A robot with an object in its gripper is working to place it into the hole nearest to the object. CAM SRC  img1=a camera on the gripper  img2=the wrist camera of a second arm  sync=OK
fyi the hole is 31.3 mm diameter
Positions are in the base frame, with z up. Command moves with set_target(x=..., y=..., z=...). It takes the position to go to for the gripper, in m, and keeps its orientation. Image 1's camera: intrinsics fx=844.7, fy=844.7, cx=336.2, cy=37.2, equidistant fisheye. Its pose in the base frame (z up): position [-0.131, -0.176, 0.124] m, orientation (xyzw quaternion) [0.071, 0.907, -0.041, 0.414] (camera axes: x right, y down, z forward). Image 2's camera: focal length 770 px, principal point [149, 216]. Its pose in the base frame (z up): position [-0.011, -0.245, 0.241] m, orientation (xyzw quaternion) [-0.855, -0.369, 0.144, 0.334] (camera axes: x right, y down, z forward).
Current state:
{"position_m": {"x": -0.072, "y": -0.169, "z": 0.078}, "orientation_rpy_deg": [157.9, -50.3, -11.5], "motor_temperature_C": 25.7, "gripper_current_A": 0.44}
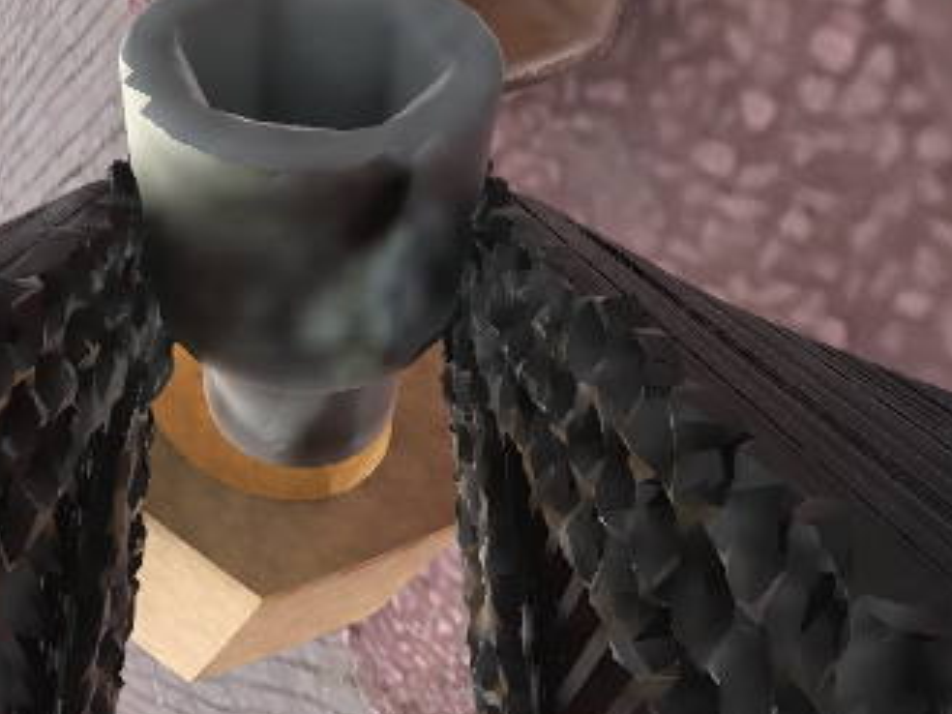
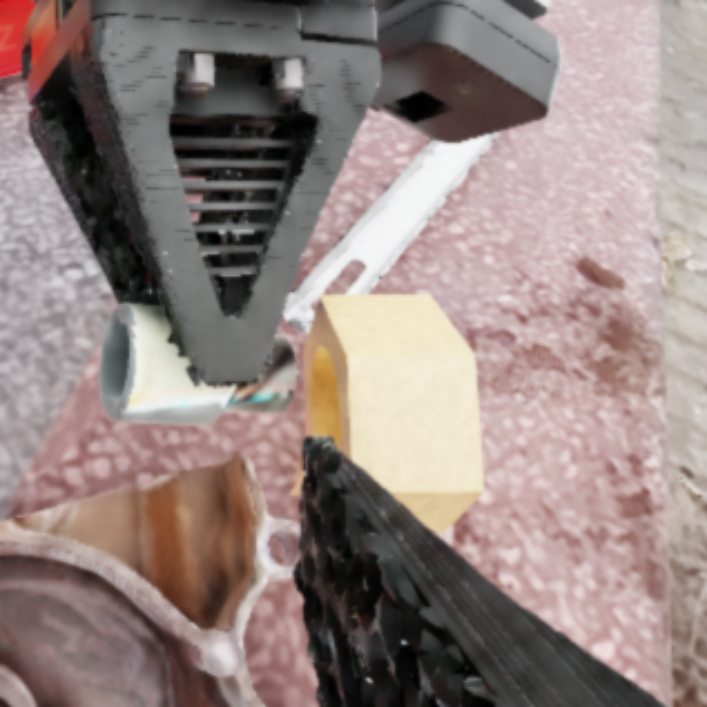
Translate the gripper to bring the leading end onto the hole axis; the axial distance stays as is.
set_target(x=-0.067, y=-0.174, z=0.073)

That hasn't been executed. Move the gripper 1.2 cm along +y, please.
set_target(x=-0.072, y=-0.157, z=0.078)
